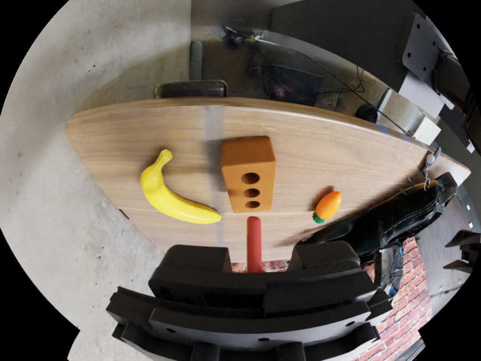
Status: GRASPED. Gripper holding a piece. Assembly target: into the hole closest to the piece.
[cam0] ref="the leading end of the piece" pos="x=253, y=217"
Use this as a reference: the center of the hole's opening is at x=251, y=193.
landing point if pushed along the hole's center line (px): x=251, y=191
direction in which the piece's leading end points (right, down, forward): [0.09, -0.78, 0.62]
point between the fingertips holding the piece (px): x=252, y=273
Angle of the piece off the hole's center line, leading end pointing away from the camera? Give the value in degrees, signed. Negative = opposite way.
1
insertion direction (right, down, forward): [-0.04, -0.79, 0.61]
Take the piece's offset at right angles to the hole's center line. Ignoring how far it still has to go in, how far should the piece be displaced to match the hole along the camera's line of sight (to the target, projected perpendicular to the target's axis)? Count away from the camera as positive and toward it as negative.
+4 mm
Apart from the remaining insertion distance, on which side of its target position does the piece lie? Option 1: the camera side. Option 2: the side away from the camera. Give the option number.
1
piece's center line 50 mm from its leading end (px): x=250, y=264
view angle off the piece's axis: 64 degrees
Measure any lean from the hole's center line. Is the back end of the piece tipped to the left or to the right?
left
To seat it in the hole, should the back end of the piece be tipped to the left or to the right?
right
